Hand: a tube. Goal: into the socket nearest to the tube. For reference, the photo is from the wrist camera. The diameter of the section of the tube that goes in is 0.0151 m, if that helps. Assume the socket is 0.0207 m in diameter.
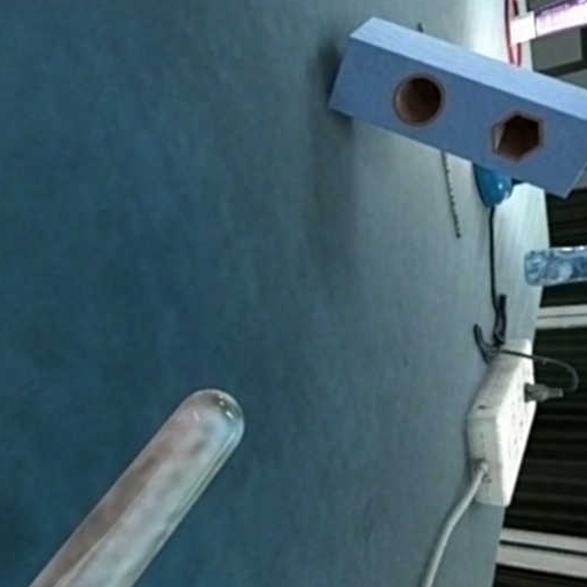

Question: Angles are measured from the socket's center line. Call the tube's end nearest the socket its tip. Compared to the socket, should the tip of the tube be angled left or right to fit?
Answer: Left.
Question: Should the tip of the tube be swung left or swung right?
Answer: It should be swung left.
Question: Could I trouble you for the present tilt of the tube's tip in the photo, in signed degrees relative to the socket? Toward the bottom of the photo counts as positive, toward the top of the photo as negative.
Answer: -12°
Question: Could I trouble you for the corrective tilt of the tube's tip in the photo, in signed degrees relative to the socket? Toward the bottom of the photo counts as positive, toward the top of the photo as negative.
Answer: +12°
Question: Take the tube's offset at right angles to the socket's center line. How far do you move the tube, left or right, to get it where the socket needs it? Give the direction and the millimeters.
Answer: 4 mm left
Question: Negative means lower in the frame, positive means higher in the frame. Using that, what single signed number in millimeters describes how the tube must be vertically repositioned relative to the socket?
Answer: +2 mm
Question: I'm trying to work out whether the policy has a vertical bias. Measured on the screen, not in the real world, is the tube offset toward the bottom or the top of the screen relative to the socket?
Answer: Bottom
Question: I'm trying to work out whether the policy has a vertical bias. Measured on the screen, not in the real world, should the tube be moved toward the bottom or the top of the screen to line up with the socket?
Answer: Top
